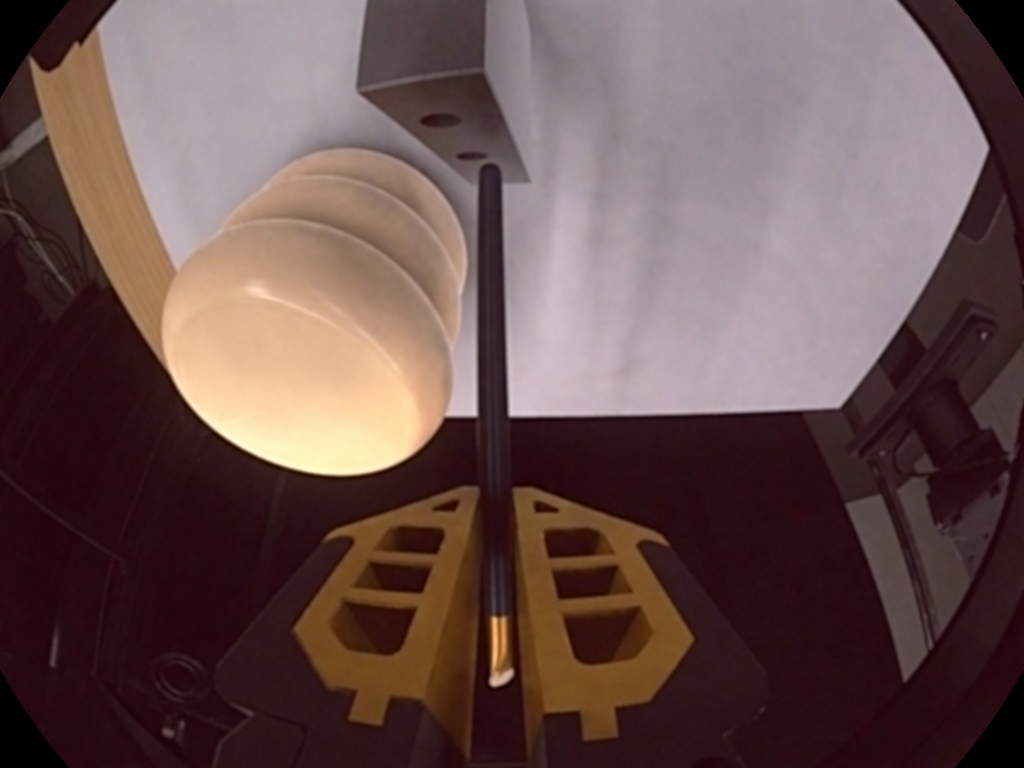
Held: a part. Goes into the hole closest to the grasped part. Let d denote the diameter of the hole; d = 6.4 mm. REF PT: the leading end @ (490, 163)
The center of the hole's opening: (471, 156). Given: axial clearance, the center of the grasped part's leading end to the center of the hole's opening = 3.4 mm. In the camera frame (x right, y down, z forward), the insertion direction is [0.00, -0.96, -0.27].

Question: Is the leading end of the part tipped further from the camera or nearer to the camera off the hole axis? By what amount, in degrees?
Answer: nearer, 3 deg
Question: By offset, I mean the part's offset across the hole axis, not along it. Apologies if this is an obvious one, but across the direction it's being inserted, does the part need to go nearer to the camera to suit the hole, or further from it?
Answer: further
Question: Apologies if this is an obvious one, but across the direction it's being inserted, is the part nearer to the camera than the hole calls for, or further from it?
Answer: nearer
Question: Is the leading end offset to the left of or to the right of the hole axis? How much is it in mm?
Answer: right, 4 mm
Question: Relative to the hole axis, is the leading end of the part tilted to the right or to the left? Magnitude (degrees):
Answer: 0 deg
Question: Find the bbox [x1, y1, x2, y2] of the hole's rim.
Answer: [455, 151, 487, 160]
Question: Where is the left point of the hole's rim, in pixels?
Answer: (455, 156)
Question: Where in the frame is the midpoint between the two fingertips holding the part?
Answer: (495, 502)
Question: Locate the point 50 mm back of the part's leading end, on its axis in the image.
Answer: (493, 416)
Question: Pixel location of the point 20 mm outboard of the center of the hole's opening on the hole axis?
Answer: (471, 251)
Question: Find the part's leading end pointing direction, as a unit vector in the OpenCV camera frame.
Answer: [0.00, -0.95, -0.32]
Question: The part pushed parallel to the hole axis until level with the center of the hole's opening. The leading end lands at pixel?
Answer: (490, 146)
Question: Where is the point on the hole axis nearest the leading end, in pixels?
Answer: (471, 171)
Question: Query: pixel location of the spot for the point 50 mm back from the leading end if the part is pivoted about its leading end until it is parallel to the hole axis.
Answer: (492, 420)
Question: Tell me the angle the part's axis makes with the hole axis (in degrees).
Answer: 3 deg
